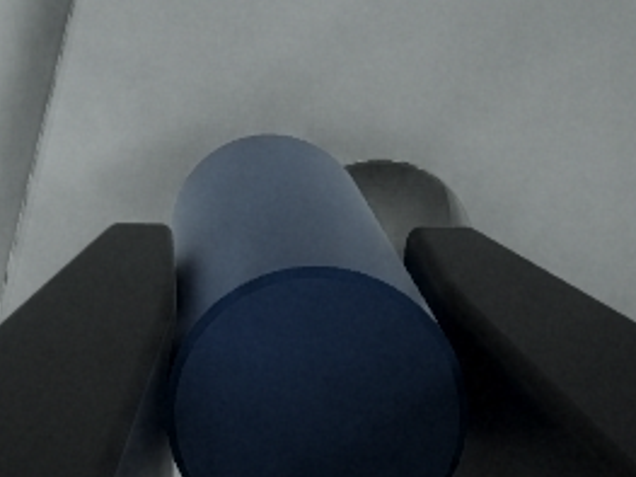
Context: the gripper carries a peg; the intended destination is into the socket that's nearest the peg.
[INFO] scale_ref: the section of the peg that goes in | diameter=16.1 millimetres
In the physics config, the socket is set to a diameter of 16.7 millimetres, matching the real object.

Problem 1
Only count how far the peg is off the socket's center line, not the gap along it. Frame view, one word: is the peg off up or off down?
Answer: up

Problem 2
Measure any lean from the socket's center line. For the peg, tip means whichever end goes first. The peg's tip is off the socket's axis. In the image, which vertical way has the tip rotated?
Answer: Down

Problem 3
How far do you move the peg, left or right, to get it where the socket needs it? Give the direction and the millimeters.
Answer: 10 mm right

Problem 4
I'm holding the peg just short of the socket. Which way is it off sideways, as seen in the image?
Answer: Left.
